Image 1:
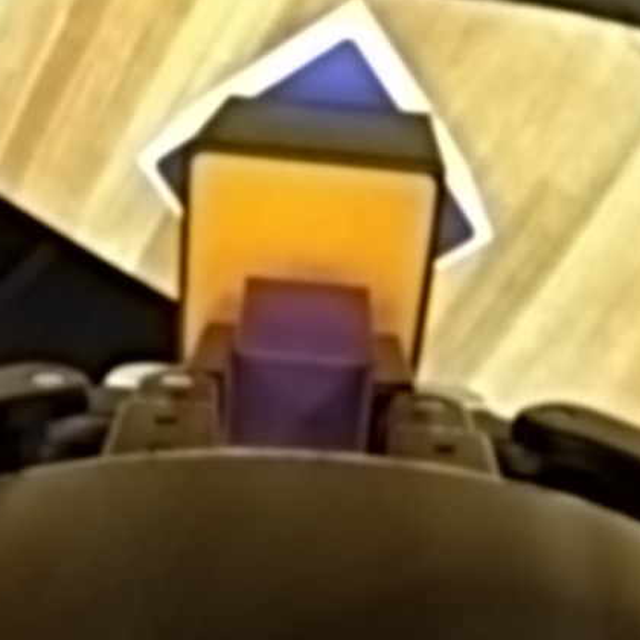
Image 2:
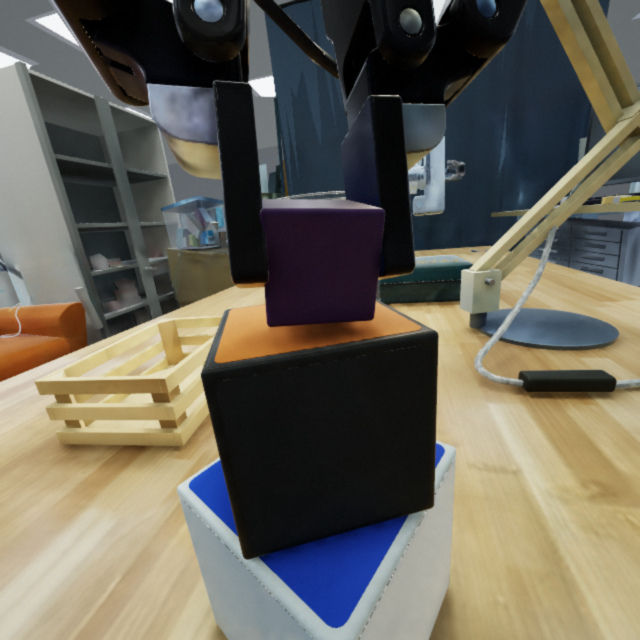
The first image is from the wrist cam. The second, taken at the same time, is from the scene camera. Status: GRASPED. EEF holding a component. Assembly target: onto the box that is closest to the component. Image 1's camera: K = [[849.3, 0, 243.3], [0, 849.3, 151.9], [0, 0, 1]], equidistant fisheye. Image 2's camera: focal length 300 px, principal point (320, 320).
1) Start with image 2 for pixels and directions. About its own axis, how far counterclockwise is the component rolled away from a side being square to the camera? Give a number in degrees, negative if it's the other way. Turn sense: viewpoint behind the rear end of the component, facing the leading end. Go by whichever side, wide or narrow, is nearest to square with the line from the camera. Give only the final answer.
+9.8

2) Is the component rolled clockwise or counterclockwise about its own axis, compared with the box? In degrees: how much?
1.7° clockwise

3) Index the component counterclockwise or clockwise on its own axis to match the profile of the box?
Counterclockwise

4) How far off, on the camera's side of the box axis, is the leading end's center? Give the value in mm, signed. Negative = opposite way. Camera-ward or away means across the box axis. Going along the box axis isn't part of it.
+9

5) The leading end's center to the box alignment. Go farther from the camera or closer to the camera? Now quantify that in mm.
9 mm farther

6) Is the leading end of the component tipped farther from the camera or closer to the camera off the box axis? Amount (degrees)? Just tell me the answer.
8.9° farther

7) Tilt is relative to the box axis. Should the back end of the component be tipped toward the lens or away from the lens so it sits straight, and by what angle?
Away from the lens, 8.9°

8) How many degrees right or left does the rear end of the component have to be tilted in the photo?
5.8° left.

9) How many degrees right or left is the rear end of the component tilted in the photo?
5.8° right.

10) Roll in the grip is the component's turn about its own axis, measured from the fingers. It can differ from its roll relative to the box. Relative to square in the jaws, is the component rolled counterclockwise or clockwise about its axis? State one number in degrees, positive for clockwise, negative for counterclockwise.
+2.1
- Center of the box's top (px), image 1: (304, 277)
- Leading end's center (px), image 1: (301, 329)
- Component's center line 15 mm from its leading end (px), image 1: (299, 375)
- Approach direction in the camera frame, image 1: [0.15, -0.25, 0.96]
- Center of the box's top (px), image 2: (307, 317)
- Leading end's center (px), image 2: (313, 304)
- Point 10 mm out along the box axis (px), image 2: (303, 284)
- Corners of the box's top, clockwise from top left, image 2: (223, 308), (362, 289), (441, 330), (198, 371)
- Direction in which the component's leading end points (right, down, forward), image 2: [-0.02, 0.90, 0.43]
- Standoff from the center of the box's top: 6 mm
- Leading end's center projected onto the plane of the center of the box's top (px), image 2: (315, 325)
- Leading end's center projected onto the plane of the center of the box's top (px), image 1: (304, 316)

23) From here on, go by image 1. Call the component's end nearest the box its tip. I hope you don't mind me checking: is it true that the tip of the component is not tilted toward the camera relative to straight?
No

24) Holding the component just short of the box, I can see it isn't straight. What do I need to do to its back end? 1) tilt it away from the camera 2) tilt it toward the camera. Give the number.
2

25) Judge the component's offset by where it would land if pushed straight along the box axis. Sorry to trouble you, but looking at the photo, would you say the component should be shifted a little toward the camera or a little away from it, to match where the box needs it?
toward

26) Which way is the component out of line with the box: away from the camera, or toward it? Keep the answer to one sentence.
It is out of line away from the camera.
